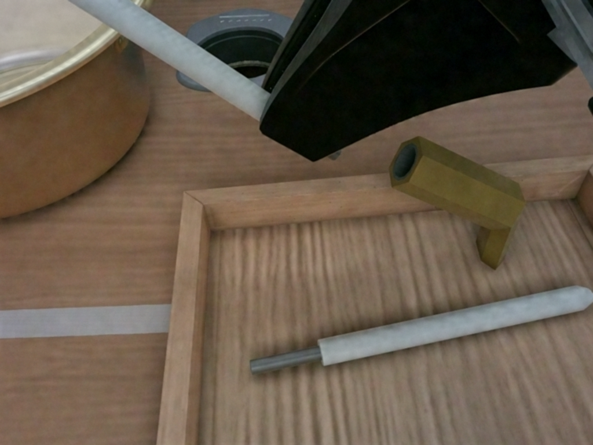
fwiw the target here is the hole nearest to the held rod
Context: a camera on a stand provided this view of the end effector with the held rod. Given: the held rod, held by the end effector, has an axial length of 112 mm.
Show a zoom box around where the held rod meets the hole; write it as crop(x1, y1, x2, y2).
crop(280, 70, 420, 210)
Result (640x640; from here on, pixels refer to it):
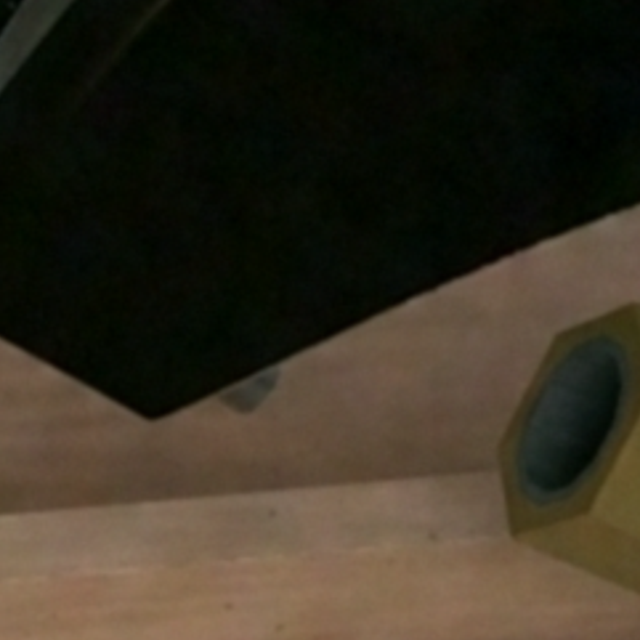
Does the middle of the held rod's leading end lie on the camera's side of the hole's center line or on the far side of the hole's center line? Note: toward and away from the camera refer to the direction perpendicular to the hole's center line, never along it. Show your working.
Leading end at (259, 385), hole at (571, 420)
Gap along the axis ≈ 17.7 mm
Pushed straight in, it lands at (476, 479)
Its miss has a component of 61.0 px away from the camera
Scale that way ≈ 7.22 px/mm
Offset = 61.0 / 7.22 = 8.4 mm
Final answer: far side
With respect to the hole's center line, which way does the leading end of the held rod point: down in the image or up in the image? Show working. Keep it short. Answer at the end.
Leading end at (259, 385)
10 mm back along its center line: (143, 310)
If it were straight, that would be at (129, 329)
The difference has a component of 23.2 px up in the image
At about 15.62 px/mm, that's 23.2 / 15.62 = 1.5 mm
Its tail end leans asin(1.5 / 10) = 9° that way, so its leading end points down in the image
Final answer: down
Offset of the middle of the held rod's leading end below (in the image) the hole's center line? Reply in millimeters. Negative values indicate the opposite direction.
6.1
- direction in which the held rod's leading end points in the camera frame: [0.78, 0.43, 0.45]
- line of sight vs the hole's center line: 61°
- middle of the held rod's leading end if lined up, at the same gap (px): (345, 319)
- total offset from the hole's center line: 10.4 mm
